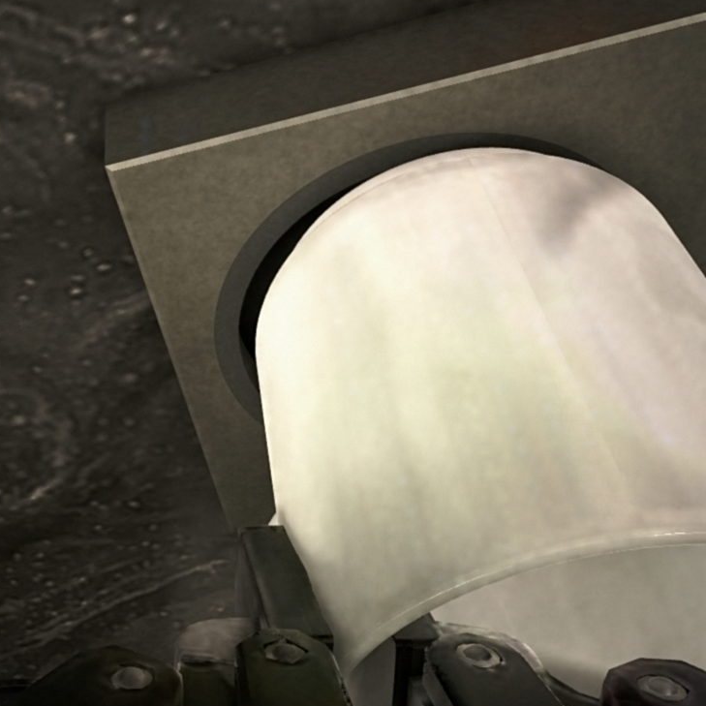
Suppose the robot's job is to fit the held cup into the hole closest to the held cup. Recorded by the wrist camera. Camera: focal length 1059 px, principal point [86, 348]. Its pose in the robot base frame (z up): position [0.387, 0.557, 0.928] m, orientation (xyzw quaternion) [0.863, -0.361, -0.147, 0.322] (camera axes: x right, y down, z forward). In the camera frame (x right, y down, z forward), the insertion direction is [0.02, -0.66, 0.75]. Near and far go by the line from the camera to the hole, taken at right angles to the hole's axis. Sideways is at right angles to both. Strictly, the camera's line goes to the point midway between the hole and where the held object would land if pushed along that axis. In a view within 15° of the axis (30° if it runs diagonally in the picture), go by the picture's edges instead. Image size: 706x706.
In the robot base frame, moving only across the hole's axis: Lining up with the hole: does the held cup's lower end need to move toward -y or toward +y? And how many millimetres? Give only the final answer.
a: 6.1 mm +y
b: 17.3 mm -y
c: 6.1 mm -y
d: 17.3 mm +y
c

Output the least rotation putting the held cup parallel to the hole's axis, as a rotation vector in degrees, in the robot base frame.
[0, 0, 0]

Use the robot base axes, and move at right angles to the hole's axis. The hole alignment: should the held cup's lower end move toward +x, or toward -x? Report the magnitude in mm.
-x, 7.6 mm

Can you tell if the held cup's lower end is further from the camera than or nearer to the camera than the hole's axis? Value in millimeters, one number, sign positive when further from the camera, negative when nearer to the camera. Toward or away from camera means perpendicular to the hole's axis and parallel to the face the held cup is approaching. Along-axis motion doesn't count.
-8.2

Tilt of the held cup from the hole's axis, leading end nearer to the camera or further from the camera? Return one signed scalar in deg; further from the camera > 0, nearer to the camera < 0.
-0.5

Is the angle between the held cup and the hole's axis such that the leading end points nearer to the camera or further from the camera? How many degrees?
Nearer, 0.5°

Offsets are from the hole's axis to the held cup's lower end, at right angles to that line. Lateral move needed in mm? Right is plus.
-5.2 mm

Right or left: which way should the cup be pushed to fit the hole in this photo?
It should be pushed to the left.

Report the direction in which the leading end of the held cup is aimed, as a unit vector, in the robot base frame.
[0.00, 0.01, -1.00]
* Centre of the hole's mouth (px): [428, 321]
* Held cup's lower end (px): [447, 292]
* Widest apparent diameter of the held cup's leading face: 363 px
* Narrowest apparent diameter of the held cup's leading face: 256 px
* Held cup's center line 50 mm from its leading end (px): [521, 489]
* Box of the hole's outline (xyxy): [238, 157, 629, 450]
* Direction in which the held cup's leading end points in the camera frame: [0.02, -0.67, 0.74]
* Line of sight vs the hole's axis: 42.6°
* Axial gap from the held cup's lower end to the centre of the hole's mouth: 3.0 mm
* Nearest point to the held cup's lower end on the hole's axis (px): [431, 330]
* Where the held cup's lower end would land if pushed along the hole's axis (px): [443, 283]
